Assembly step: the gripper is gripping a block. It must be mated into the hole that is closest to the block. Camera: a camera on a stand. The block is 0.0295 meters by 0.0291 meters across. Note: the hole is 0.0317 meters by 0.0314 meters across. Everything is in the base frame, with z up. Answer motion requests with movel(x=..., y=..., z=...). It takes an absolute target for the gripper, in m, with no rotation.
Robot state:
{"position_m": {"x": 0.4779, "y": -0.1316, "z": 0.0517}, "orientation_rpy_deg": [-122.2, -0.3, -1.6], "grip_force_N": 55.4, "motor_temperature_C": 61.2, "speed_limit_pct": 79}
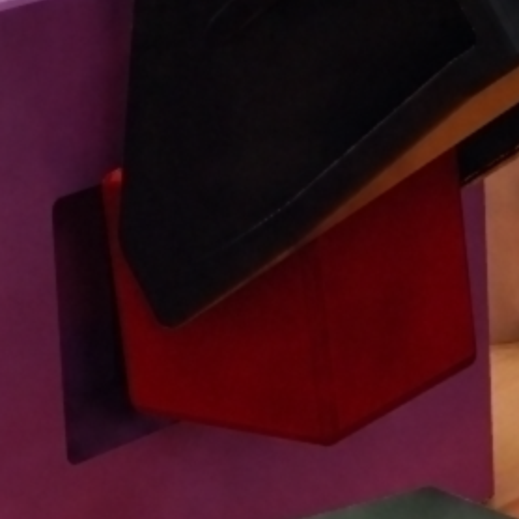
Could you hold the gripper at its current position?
movel(x=0.4779, y=-0.1316, z=0.0517)
